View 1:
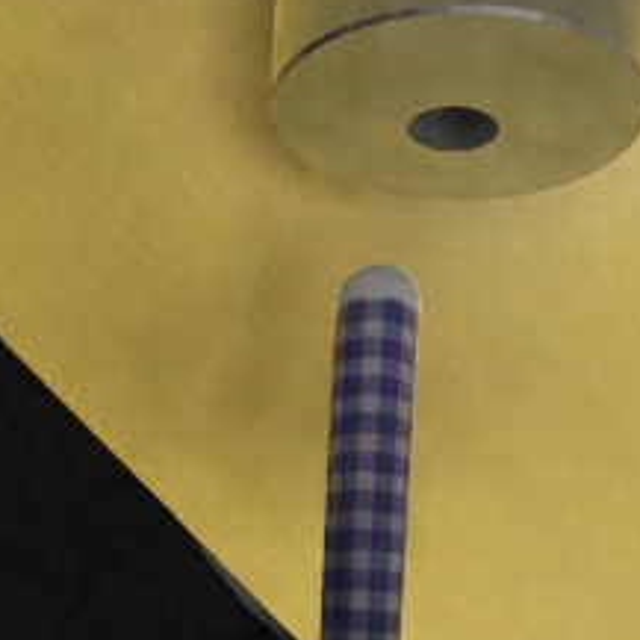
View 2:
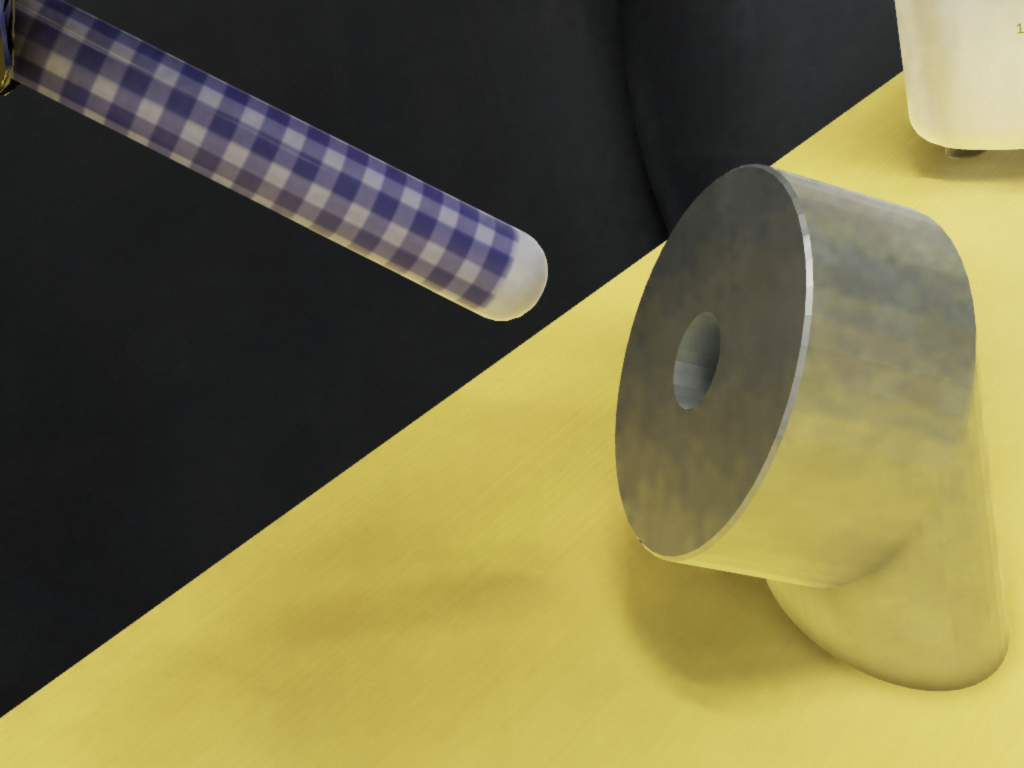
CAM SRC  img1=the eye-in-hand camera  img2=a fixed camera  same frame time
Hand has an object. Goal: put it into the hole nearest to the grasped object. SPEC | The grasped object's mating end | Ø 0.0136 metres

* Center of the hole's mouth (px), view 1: [452, 130]
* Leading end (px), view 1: [379, 270]
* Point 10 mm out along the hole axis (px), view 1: [446, 195]
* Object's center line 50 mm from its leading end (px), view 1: [361, 580]
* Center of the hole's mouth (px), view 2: [696, 360]
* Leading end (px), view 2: [539, 293]
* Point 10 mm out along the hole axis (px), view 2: [633, 345]
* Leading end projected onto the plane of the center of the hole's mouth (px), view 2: [678, 327]
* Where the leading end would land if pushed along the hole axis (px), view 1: [391, 120]
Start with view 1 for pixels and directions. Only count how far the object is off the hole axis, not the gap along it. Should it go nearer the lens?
No
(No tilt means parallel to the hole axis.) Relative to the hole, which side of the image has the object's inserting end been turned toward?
Left
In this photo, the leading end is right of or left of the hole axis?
Left
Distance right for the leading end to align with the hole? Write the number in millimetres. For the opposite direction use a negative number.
+9.7
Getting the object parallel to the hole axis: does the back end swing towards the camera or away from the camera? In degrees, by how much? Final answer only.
Away, 14 degrees
